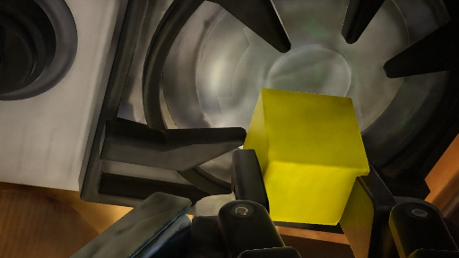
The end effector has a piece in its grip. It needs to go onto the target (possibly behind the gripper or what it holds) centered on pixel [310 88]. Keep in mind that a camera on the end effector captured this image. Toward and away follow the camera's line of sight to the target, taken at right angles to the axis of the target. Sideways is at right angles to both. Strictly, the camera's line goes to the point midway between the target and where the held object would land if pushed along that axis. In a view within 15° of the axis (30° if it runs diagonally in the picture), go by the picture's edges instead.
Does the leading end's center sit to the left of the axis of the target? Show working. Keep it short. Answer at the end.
Leading end at (294, 123), target at (310, 88)
Gap along the axis ≈ 16.0 mm
Pushed straight on, it lands at (283, 95)
Its miss has a component of 27.6 px left
Scale that way ≈ 2.87 px/mm
Offset = 27.6 / 2.87 = 9.6 mm
So: Yes
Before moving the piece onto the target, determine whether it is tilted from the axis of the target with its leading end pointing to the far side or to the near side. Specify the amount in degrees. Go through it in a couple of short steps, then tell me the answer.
Leading end at (294, 123)
20 mm back along its center line: (302, 171)
If it were straight, that would be at (311, 163)
The difference has a component of 4.9 px to the far side
At about 2.32 px/mm, that's 4.9 / 2.32 = 2.1 mm
Its back end leans asin(2.1 / 20) = 6° that way, so its leading end points to the near side
So: 6° to the near side
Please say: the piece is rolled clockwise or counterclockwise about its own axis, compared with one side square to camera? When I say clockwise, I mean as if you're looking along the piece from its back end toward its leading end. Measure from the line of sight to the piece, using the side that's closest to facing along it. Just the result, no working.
Clockwise
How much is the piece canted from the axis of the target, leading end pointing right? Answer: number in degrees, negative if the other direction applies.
10
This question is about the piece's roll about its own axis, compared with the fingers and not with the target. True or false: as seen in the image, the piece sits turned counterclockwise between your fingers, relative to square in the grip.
False
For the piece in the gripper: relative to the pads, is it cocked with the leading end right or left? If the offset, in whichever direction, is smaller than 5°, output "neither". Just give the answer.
neither
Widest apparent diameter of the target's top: 85 px
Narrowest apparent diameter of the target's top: 65 px
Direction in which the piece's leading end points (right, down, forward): [-0.03, -0.75, 0.66]
